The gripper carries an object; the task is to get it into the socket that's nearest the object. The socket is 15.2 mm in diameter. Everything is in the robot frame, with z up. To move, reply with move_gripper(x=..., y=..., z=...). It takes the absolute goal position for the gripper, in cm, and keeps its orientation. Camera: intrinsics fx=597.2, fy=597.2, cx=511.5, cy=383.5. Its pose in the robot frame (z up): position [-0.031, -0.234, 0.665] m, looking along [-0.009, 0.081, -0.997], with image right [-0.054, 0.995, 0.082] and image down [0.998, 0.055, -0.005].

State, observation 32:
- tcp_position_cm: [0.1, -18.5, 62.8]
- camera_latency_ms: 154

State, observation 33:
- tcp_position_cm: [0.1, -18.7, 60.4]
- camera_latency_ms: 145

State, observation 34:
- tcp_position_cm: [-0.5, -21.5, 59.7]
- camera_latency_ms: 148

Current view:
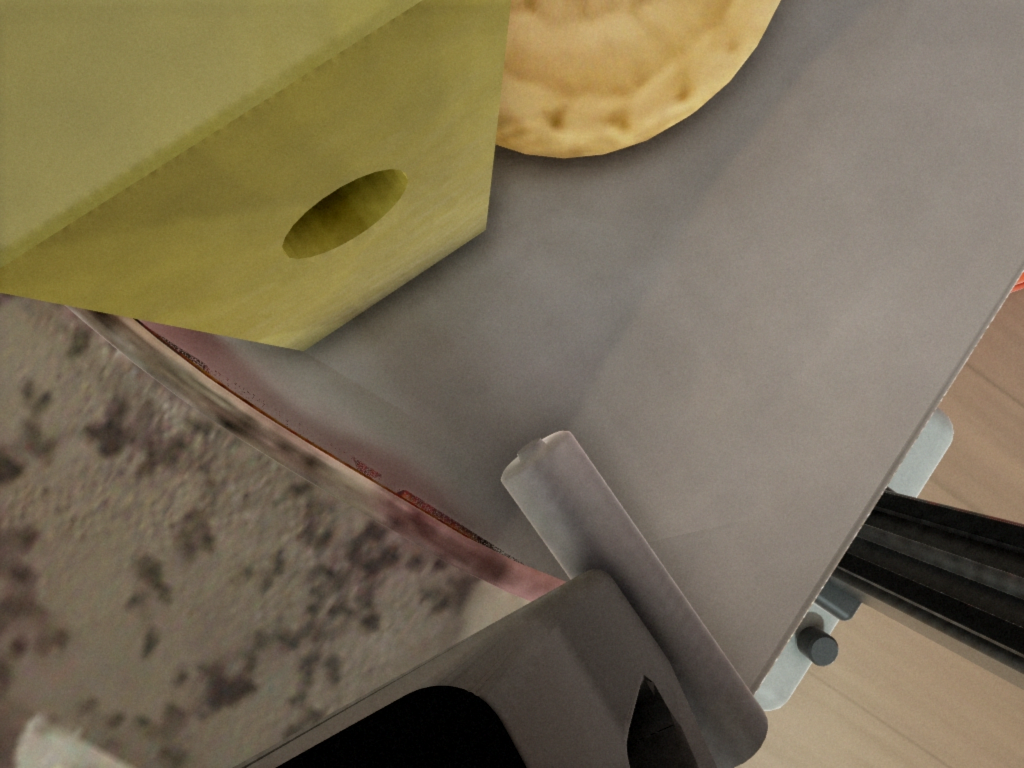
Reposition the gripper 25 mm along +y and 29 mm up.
move_gripper(x=-0.5, y=-19.0, z=62.6)
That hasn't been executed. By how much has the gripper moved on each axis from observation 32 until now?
[-0.6, -3.0, -3.1]
